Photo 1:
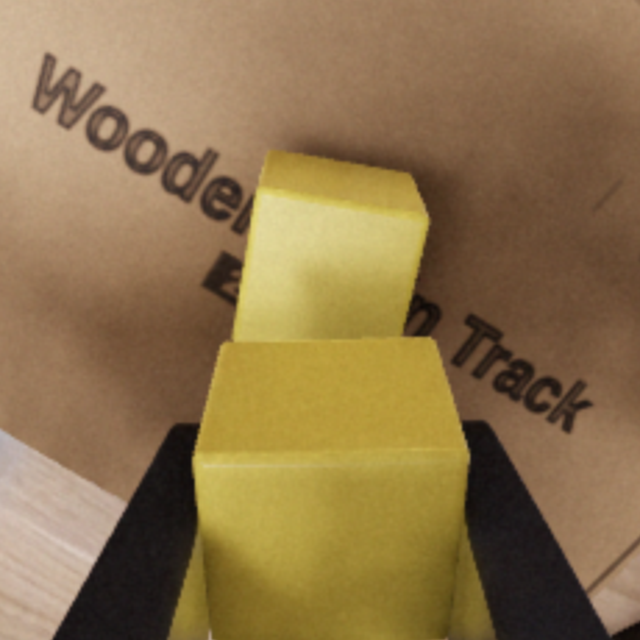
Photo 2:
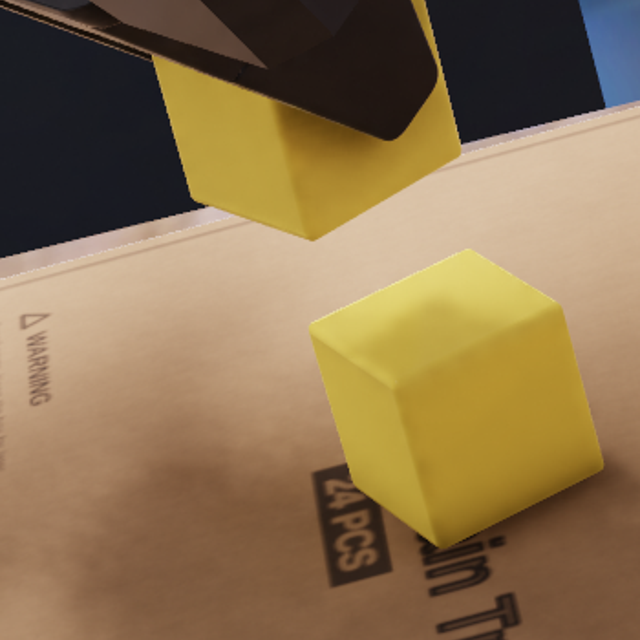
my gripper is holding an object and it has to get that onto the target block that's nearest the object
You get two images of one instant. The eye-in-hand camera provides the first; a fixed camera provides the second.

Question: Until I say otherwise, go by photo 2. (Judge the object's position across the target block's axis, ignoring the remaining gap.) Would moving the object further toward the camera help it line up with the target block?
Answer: No
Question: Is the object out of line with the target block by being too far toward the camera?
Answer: Yes
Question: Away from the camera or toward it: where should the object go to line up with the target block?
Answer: Away from it
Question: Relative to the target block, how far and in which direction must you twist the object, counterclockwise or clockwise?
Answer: Twist it 12° clockwise.
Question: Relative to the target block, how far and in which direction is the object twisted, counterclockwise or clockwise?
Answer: It's twisted 12° counterclockwise.
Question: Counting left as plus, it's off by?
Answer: 8.2 mm
